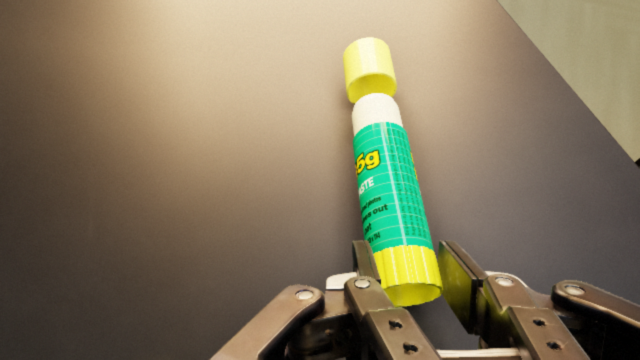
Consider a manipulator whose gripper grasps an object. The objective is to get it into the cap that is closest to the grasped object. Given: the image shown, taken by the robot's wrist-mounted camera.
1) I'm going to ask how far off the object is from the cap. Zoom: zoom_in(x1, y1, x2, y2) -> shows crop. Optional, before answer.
zoom_in(240, 0, 520, 280)
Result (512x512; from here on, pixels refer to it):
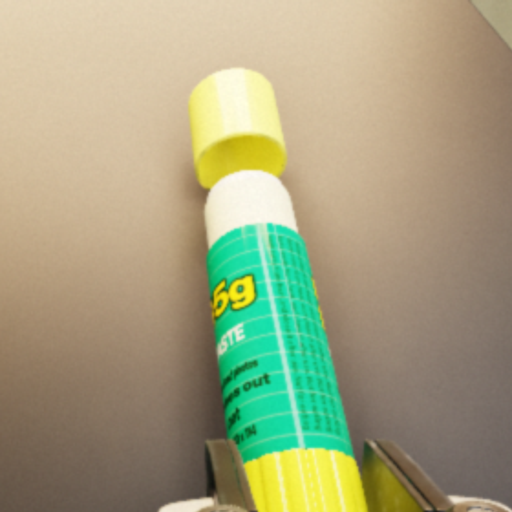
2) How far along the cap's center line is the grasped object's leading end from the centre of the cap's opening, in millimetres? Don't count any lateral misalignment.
13.9 mm
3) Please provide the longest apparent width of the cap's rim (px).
86 px
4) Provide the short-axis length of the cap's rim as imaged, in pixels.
57 px
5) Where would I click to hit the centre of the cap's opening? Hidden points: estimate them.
(240, 166)
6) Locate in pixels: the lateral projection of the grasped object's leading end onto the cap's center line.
(246, 199)
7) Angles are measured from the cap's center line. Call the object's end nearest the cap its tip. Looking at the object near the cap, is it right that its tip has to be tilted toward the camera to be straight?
Yes
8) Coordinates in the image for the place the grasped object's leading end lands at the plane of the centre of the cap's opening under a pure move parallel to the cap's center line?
(240, 165)
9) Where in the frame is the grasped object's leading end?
(245, 198)
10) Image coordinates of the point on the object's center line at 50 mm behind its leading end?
(267, 327)
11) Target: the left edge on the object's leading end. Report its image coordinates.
(206, 205)
